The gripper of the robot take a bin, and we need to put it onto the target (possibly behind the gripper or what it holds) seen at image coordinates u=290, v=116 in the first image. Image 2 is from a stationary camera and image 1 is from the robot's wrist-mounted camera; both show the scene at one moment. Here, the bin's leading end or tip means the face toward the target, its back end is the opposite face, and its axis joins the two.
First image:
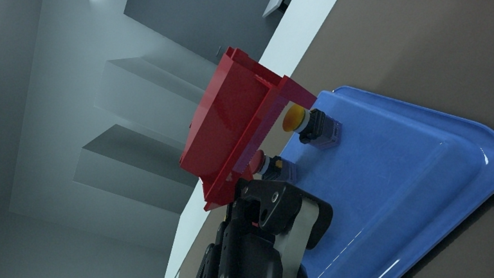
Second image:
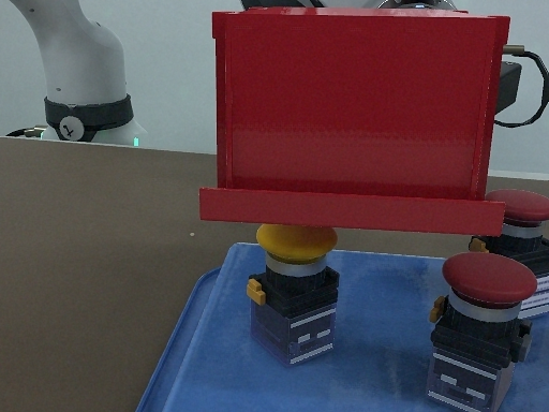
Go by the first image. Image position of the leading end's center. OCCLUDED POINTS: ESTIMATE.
(264, 124)
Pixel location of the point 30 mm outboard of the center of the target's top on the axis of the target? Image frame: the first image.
(270, 105)
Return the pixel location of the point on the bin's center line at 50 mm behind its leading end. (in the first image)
(227, 105)
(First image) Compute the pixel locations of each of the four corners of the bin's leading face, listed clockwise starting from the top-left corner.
(273, 74), (318, 98), (250, 197), (236, 137)
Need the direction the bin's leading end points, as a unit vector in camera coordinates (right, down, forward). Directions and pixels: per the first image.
[0.86, 0.40, 0.33]
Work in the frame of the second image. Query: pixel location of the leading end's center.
(347, 175)
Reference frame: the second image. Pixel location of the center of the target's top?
(297, 229)
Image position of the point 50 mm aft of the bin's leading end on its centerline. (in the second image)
(353, 69)
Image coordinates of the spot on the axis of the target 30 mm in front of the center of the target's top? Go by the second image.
(300, 170)
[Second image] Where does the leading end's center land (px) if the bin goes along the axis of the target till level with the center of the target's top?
(343, 226)
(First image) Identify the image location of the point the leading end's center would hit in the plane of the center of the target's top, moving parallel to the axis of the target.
(282, 133)
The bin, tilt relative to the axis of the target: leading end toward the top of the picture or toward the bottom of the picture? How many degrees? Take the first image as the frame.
down, 0.9°
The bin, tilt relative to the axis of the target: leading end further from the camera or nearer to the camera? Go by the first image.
further
